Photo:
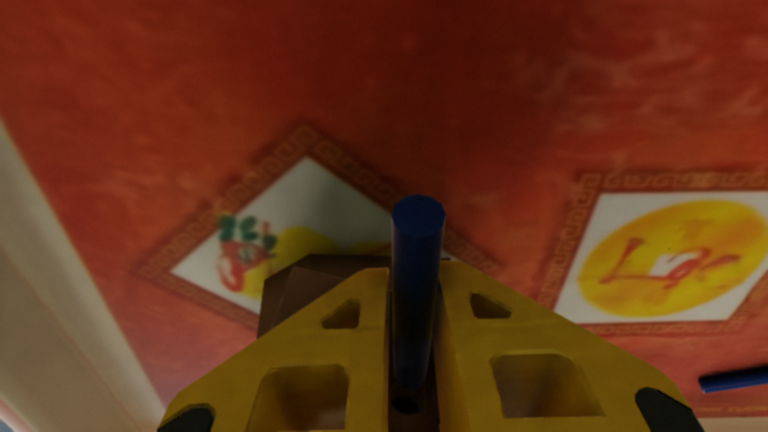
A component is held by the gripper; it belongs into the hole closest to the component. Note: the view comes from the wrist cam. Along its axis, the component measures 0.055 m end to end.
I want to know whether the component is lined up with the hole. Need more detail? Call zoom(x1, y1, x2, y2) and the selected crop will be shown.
zoom(360, 272, 520, 432)
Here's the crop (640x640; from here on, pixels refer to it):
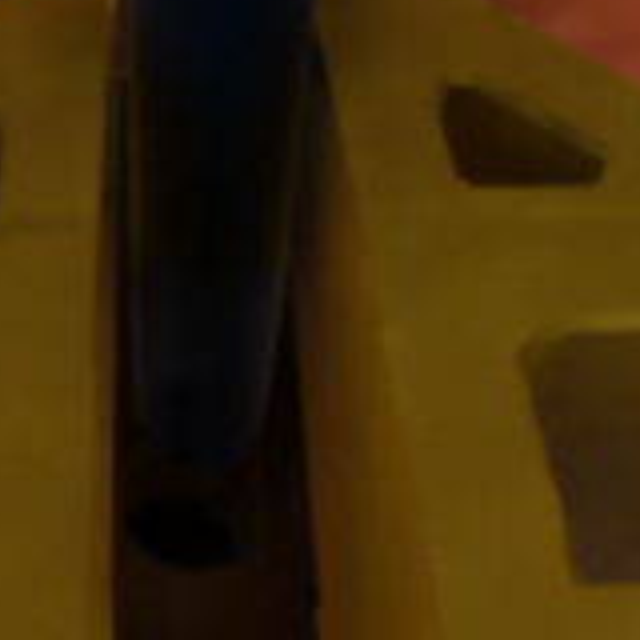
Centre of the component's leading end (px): (201, 408)
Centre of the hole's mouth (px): (193, 490)

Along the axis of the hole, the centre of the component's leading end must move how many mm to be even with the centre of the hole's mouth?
Can't tell exactly from nearly end-on: about 0 to 11 mm. A look from the side would help.
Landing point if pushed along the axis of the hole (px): (198, 419)

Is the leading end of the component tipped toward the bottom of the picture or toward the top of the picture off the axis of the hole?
Down

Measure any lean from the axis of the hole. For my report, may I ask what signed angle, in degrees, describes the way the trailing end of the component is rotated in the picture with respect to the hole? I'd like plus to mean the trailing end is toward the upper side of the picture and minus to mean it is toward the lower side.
+6.7°

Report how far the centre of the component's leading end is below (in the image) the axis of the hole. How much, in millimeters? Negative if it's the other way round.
-3.6

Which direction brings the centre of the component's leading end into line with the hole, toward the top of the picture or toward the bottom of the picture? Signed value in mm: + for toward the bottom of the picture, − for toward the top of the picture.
3.6
